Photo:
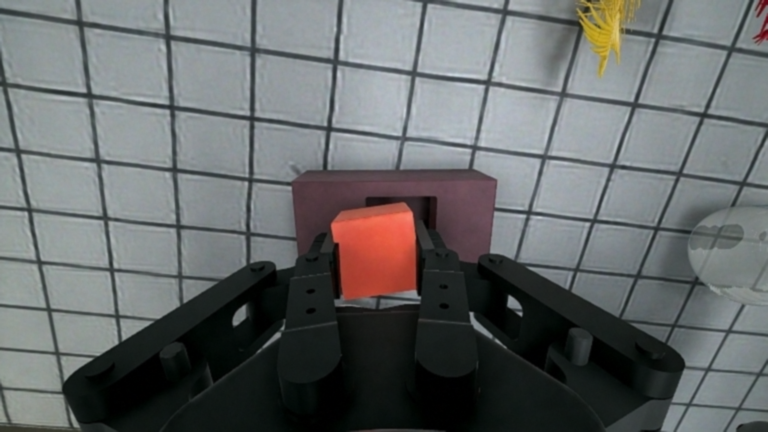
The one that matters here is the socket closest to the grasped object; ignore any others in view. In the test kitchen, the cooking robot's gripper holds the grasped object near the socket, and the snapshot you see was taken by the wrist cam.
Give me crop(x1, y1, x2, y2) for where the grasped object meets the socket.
crop(300, 150, 490, 340)
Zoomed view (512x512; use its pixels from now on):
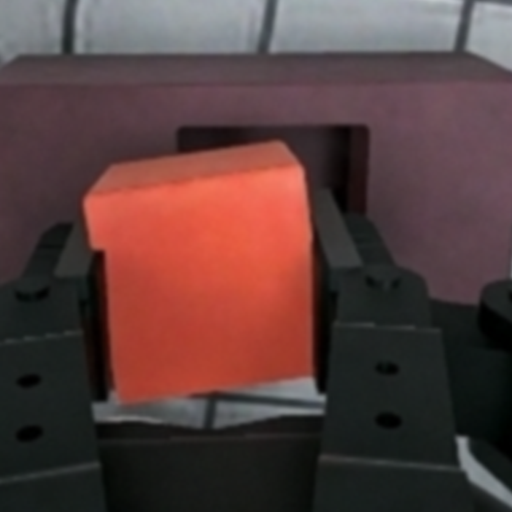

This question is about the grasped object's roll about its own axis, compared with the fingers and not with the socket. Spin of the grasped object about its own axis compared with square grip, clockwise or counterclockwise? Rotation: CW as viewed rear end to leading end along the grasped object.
Counterclockwise

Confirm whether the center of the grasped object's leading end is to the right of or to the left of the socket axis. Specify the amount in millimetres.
Left, 13.2 mm

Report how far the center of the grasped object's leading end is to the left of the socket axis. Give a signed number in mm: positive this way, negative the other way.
13.2

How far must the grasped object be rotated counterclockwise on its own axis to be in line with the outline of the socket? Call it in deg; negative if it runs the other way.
-8

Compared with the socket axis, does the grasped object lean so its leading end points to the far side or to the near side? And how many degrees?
Far side, 8°
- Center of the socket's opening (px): [271, 218]
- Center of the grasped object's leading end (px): [208, 238]
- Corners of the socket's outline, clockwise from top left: [174, 126], [370, 124], [361, 304], [178, 307]
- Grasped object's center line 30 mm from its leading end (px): [208, 279]
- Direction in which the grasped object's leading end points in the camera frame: [-0.02, -0.15, 0.99]
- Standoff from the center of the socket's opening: 3.7 mm
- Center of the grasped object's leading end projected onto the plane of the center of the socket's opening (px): [208, 231]
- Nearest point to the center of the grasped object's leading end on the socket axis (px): [273, 224]
